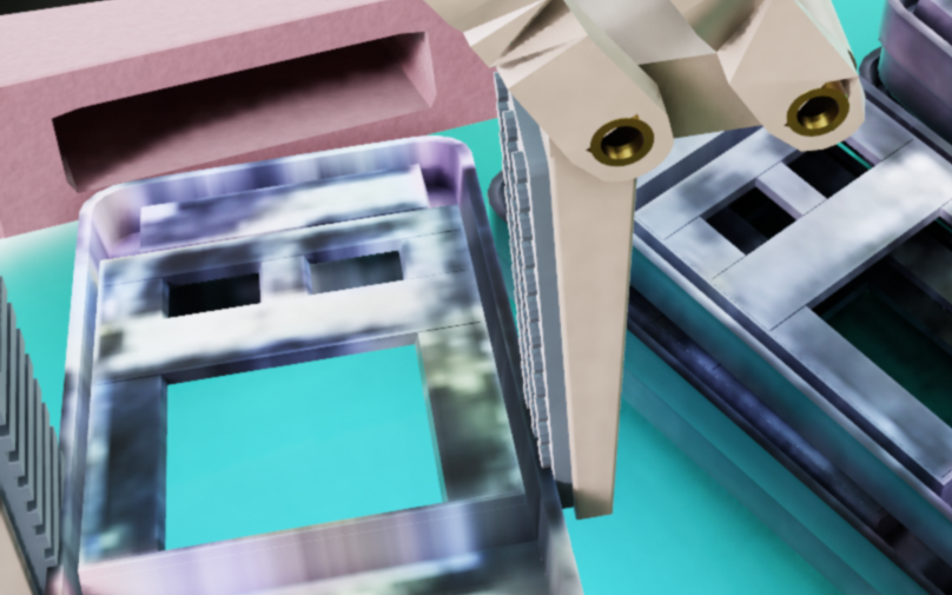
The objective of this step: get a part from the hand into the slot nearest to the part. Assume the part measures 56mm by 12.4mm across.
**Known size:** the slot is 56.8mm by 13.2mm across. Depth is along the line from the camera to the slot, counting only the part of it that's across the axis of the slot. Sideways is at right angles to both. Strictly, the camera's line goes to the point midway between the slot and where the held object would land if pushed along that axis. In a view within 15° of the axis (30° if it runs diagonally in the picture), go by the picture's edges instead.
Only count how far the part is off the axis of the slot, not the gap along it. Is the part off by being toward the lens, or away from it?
Away from the lens, 8.9 mm.
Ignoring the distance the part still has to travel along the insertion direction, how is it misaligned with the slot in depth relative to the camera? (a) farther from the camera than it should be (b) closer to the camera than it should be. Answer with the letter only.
a
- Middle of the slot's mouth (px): (250, 110)
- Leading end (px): (281, 193)
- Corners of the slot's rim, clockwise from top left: (50, 114), (426, 27), (438, 106), (70, 195)
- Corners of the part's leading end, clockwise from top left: (104, 185), (443, 132), (453, 202), (120, 255)
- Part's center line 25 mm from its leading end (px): (288, 278)
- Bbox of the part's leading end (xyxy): [104, 132, 453, 255]
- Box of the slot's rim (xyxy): [50, 27, 438, 195]
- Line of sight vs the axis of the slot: 25.4°
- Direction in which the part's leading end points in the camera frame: [-0.17, -0.48, 0.86]
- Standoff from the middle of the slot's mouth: 11.4 mm
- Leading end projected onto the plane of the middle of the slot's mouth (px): (265, 162)
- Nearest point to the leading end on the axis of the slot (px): (267, 140)
